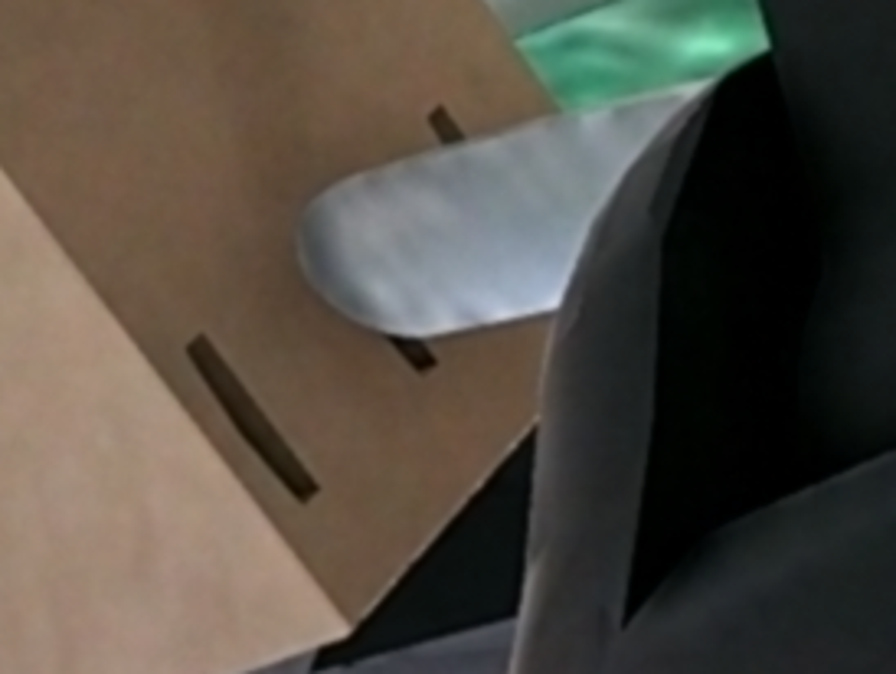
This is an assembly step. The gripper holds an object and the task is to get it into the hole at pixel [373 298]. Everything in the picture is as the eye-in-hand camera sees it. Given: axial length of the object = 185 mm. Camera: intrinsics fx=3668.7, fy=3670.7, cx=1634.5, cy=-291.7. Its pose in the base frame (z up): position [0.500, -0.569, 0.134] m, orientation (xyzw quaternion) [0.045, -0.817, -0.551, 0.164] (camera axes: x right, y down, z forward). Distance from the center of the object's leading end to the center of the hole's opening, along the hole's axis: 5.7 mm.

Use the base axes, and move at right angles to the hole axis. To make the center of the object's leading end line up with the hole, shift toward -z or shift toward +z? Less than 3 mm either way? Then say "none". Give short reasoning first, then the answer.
Move toward the bottom of the picture ≈ 3.0 mm, along [-0.27, 0.25, 0.93]
Move further from the camera ≈ 9.5 mm, along [-0.68, 0.63, -0.37]
z: 3.0 × 0.93 + 9.5 × -0.37 = -0.7 mm
So: none
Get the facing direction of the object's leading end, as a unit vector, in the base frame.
[0.59, 0.79, -0.14]
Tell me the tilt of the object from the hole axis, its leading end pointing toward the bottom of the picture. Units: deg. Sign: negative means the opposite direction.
-5
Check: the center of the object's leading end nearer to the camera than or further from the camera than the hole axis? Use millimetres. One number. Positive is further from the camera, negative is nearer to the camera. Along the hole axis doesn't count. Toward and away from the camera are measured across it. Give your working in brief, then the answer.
Leading end at x=315, y=277, hole at x=373, y=298
Gap along the axis ≈ 5.7 mm
Pushed straight in, it lands at x=261, y=301
Its miss has a component of 104.5 px nearer to the camera
Scale that way ≈ 10.94 px/mm
Offset = 104.5 / 10.94 = 9.6 mm
So: -9.6
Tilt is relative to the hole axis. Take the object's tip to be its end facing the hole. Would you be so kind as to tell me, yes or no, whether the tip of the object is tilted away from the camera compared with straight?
Yes
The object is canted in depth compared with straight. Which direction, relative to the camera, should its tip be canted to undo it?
Toward the camera
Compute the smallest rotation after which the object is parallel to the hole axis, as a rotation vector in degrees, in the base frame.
[6, -6, -6]
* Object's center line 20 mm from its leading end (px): x=492, y=231
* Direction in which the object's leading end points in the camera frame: [-0.79, 0.24, 0.56]
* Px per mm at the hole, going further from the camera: 10.6
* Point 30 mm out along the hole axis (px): x=667, y=174
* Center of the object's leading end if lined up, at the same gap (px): x=427, y=275
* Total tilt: 10°
